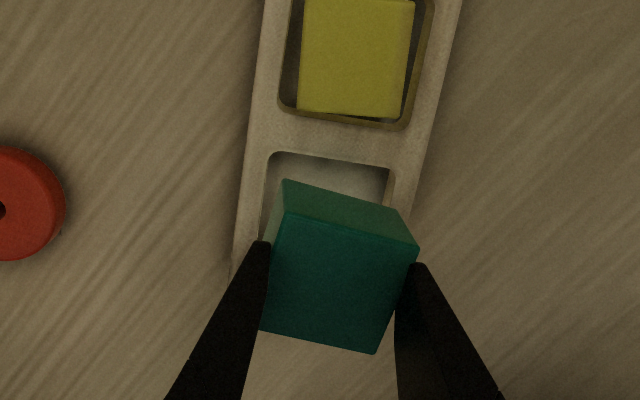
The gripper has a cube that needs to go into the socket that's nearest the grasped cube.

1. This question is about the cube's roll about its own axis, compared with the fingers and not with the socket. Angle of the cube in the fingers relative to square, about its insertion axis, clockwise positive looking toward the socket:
+8°

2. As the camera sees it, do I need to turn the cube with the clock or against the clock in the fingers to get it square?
against

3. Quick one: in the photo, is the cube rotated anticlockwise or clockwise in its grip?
It's rotated clockwise in its grip.

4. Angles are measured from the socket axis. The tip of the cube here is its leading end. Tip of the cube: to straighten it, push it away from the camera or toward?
Away

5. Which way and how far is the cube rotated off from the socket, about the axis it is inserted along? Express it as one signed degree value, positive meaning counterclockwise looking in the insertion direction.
-8°

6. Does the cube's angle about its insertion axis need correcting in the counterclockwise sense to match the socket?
Yes.

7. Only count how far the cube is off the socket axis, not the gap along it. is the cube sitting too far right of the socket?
no

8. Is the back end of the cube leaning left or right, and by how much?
Right, 4°
